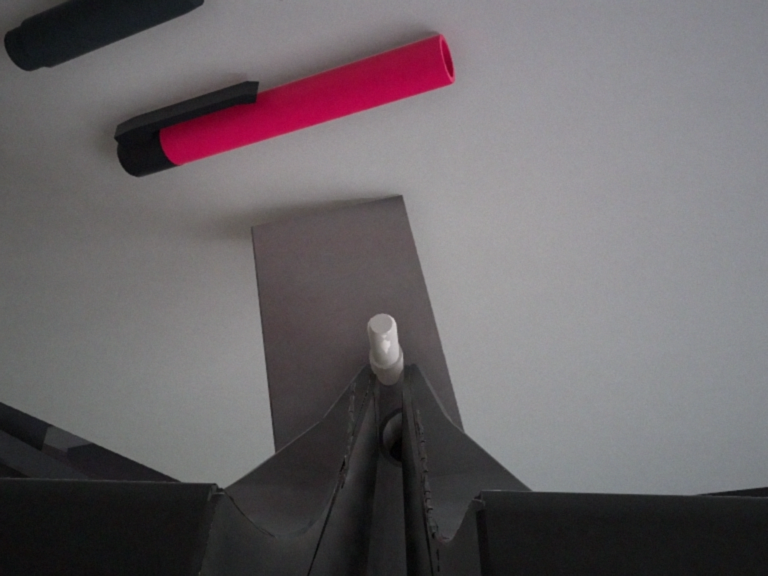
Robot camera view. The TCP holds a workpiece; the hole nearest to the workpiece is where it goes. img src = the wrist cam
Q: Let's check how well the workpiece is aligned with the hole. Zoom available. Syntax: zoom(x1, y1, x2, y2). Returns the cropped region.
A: zoom(250, 280, 520, 550)
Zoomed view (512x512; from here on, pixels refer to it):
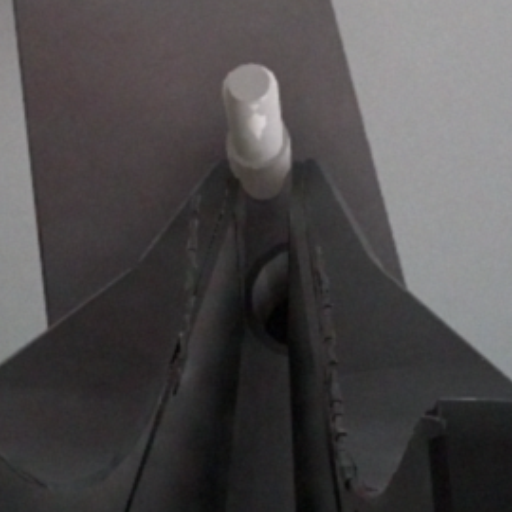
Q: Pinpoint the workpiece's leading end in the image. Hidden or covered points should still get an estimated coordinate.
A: (263, 180)
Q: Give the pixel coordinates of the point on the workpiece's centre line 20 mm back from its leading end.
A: (250, 93)
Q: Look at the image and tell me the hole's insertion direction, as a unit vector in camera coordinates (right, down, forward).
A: [0.10, 0.54, 0.84]
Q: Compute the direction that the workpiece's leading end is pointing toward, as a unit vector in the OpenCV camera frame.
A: [0.07, 0.52, 0.85]
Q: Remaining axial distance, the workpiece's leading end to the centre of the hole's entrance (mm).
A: 13.0 mm
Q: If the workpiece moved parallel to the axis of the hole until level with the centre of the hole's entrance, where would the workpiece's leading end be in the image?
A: (274, 230)
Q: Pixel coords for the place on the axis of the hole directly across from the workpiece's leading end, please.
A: (294, 251)
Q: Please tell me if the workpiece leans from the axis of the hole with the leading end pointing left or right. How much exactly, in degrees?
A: left, 2 degrees
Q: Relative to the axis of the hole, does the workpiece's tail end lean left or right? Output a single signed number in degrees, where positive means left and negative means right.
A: -2
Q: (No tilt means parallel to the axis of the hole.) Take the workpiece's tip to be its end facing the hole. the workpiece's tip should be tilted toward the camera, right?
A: yes
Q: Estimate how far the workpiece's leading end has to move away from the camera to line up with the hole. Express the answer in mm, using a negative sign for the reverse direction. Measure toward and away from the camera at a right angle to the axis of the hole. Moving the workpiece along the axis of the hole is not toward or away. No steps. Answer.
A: -8.6
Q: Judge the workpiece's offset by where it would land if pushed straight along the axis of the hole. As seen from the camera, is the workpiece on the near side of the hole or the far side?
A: far
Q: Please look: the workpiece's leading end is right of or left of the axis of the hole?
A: left
